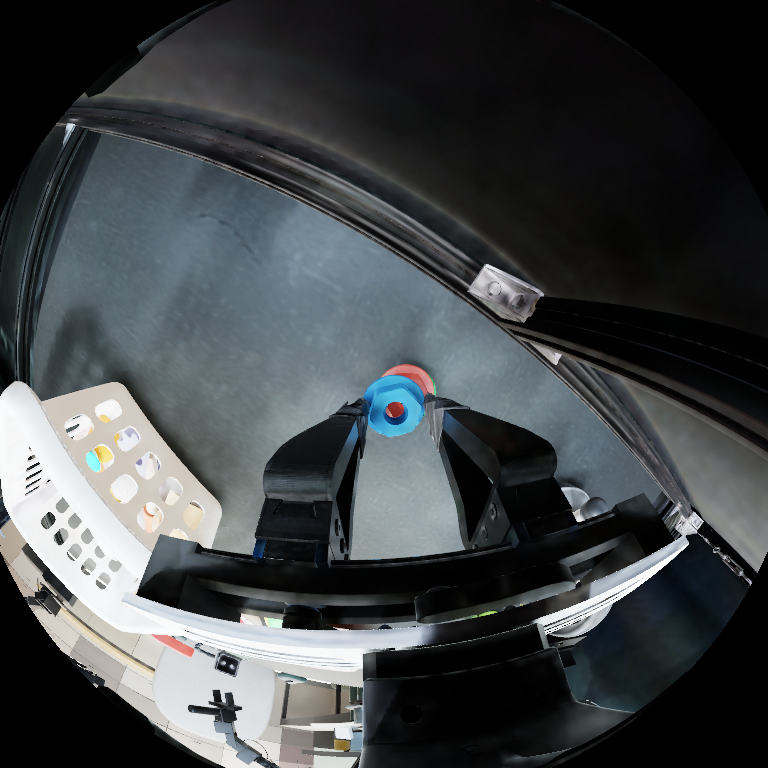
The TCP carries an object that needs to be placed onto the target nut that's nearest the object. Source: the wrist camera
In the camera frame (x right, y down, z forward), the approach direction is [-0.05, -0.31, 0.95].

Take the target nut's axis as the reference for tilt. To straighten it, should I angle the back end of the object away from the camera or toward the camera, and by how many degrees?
Away from the camera, 4 degrees
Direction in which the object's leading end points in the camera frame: [-0.06, -0.24, 0.97]
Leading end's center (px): (393, 405)
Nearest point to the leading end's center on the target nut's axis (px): (408, 402)
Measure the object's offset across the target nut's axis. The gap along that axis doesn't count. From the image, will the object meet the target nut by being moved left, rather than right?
No
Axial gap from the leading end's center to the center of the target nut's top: 0.33 cm
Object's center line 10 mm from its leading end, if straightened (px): (395, 413)
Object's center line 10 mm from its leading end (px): (395, 411)
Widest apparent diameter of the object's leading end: 64 px
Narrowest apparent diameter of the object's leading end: 60 px
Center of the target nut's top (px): (407, 399)
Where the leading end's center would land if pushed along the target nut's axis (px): (393, 403)
